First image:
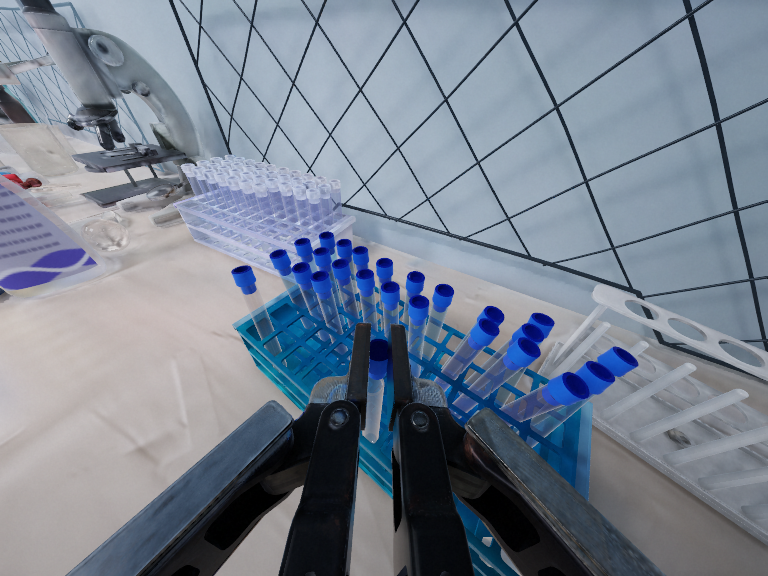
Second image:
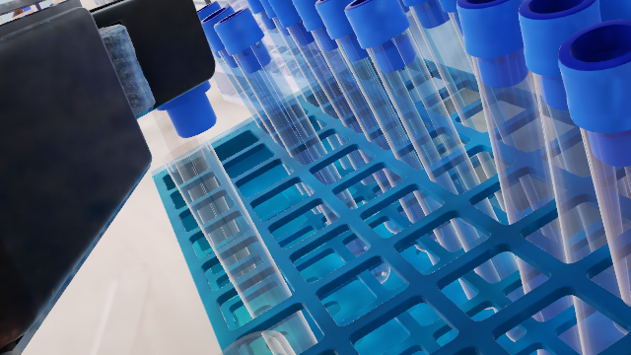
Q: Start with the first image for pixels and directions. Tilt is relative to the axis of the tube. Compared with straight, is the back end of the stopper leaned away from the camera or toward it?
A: Away from the camera
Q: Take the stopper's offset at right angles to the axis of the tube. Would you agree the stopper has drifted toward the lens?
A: No
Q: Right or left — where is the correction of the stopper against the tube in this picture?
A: Left
